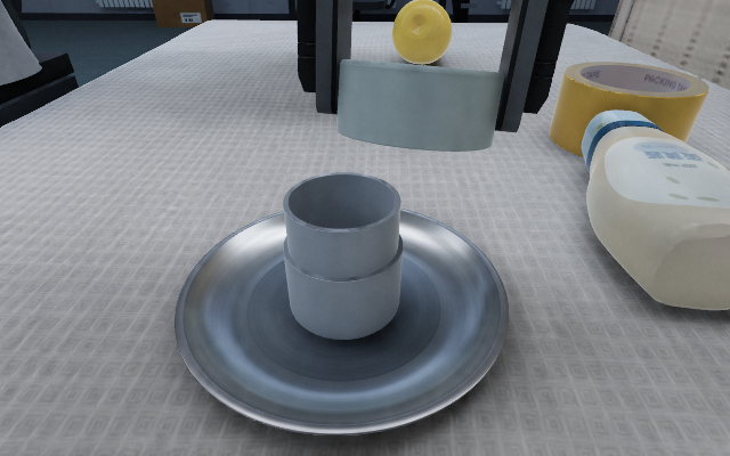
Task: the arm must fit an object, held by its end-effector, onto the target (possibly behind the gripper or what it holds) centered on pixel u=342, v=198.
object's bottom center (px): [413, 136]
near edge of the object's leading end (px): [421, 150]
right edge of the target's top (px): [401, 199]
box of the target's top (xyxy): [282, 172, 399, 231]
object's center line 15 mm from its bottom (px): [418, 89]
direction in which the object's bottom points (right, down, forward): [-0.08, 0.93, 0.35]
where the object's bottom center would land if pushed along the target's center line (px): [408, 207]
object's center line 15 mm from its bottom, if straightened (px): [416, 91]
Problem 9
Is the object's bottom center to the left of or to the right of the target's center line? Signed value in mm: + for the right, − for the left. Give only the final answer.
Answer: 24.9
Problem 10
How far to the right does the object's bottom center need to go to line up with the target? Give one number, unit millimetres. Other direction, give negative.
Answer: -24.9
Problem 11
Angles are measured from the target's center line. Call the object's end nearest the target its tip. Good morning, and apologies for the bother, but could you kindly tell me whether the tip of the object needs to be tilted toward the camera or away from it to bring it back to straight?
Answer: Away
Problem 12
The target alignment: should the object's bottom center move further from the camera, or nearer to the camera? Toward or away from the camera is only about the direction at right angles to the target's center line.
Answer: further
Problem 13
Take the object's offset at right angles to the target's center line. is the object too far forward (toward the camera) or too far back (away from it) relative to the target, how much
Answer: too far forward, 5.7 mm
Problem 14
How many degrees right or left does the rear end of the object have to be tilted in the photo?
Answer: 3.9° left.
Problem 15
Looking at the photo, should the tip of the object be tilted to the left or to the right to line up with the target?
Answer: To the right.
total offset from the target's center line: 25.6 mm
